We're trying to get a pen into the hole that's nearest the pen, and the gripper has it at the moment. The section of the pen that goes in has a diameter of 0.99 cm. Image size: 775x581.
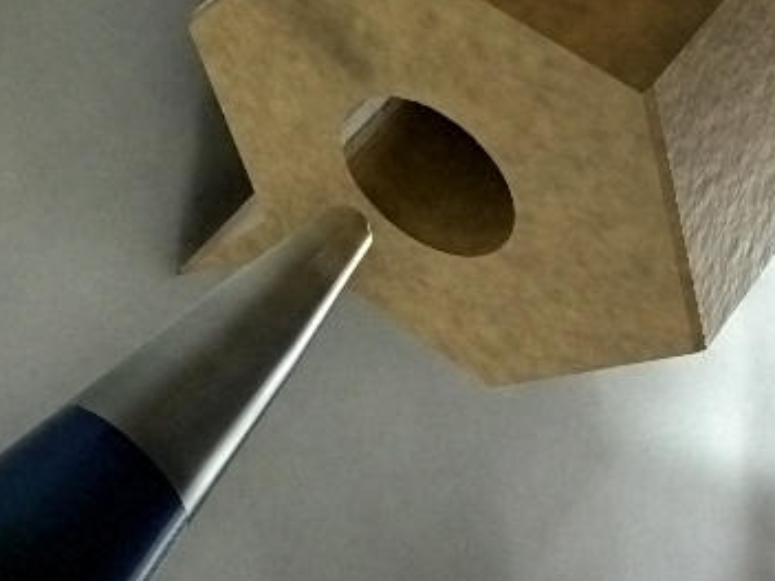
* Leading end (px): [355, 221]
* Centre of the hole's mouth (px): [424, 178]
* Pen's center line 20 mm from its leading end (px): [101, 482]
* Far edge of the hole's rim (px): [386, 219]
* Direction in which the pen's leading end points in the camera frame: [0.67, -0.62, 0.41]

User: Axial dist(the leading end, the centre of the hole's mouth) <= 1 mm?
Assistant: No
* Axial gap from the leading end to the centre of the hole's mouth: 5.8 mm
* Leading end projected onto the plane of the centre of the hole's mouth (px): [416, 155]

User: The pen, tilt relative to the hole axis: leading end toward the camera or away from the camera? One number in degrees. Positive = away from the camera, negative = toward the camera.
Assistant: -1

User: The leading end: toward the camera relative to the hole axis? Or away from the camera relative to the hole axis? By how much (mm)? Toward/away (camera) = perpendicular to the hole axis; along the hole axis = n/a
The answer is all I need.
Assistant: Toward, 1.1 mm

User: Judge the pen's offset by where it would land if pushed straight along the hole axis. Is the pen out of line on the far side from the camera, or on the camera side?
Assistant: On the camera side, 1.1 mm.
